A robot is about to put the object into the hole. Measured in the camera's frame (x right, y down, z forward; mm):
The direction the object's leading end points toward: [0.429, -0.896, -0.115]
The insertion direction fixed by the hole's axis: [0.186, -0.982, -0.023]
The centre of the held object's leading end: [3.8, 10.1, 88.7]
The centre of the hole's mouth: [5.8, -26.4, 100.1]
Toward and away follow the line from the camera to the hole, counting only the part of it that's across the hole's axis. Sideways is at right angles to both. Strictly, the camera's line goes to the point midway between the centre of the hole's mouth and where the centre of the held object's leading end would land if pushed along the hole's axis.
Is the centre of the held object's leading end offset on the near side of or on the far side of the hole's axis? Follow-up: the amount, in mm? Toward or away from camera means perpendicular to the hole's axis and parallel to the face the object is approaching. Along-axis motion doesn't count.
Near side, 12.1 mm
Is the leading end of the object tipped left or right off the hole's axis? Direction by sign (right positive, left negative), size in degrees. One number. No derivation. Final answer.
+15
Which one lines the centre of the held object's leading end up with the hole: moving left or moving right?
Left
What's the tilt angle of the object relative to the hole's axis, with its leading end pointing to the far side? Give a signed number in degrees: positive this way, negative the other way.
-5
